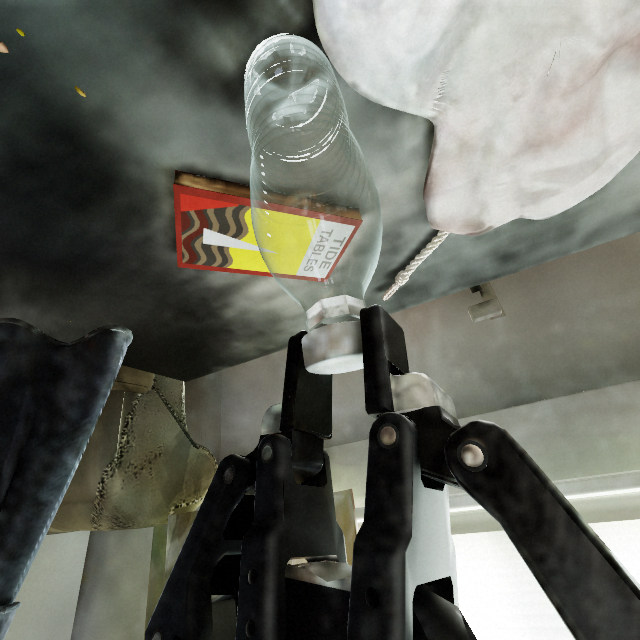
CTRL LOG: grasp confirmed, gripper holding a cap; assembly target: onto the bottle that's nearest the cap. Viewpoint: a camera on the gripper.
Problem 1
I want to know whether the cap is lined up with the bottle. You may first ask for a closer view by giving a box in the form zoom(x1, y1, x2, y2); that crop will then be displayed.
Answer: zoom(290, 280, 410, 400)
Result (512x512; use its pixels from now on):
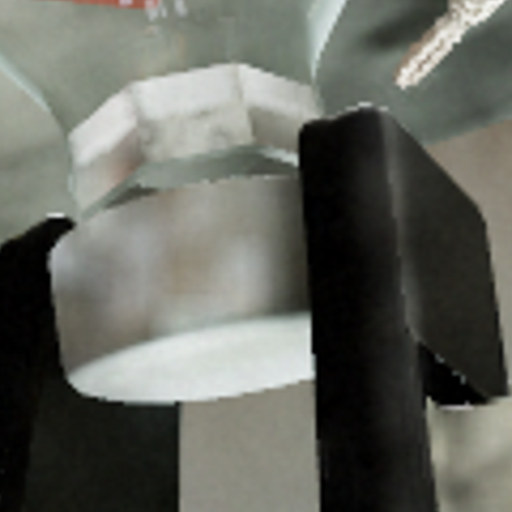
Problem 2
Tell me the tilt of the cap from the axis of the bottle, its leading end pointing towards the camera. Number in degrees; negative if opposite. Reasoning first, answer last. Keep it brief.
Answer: If it were straight, the cap would be seen about 65° from end-on
It's seen about 72° from end-on
Its tail end leans 72 - 65 = 7° further from the camera, so its leading end points nearer to the camera
Answer: 7
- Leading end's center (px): (211, 236)
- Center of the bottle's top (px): (208, 212)
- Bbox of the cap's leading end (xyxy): [49, 173, 373, 288]
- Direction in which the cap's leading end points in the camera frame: [-0.15, -0.92, 0.36]
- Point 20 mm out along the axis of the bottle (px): (248, 418)
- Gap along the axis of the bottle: 3.4 mm
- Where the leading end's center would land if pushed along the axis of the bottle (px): (204, 203)
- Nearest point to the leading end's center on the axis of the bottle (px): (215, 245)
